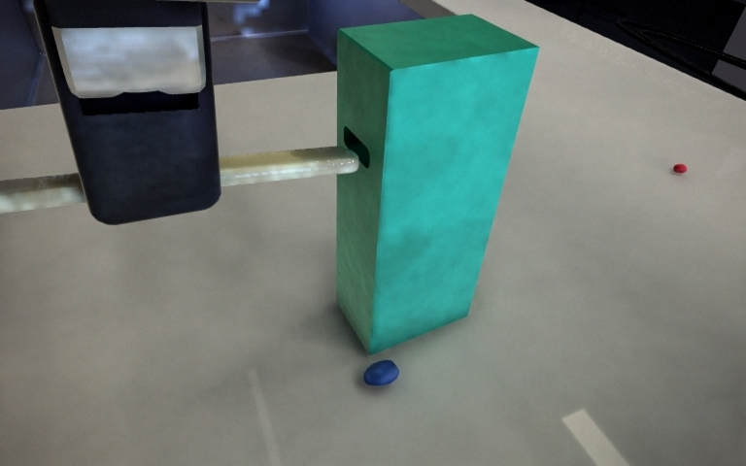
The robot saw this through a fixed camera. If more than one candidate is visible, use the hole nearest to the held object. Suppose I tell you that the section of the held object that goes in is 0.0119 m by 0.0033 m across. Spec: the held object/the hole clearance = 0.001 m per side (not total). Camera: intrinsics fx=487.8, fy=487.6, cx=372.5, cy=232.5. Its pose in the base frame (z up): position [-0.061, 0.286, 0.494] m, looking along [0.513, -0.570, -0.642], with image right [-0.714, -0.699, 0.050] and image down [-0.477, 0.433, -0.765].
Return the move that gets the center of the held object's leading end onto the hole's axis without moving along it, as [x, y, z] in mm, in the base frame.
[2.3, -0.8, 1.1]
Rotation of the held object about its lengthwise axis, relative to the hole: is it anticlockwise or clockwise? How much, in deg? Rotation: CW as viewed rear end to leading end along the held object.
Anticlockwise, 12°
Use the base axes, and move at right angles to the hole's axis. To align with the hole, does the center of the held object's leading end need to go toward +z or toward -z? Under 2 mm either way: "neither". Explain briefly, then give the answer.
Move toward the bottom of the picture ≈ -2.3 mm, along [-0.53, 0.17, -0.83]
Move further from the camera ≈ 1.4 mm, along [0.79, -0.26, -0.55]
z: -2.3 × -0.83 + 1.4 × -0.55 = 1.1 mm
So: neither
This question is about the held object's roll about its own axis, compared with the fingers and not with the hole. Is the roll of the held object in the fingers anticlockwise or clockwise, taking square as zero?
Anticlockwise
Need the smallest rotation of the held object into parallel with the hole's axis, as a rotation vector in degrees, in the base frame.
[-6, 2, 2]
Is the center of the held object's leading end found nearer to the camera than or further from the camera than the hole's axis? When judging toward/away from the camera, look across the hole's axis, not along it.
Nearer
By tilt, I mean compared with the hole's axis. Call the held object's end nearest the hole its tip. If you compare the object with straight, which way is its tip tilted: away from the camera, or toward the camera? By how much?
Away from the camera, 2 degrees
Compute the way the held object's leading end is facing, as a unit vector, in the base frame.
[-0.34, -0.93, -0.11]
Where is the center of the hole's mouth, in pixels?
(356, 146)
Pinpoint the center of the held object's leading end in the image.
(355, 157)
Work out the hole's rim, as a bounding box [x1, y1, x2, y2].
[343, 126, 369, 168]
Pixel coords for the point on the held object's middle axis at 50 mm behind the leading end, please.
(114, 181)
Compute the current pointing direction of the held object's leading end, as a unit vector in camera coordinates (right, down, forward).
[0.89, -0.16, 0.43]
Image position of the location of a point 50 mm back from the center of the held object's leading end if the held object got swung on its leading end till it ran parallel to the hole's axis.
(121, 210)
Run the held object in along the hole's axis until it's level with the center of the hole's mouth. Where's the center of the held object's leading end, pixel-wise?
(360, 156)
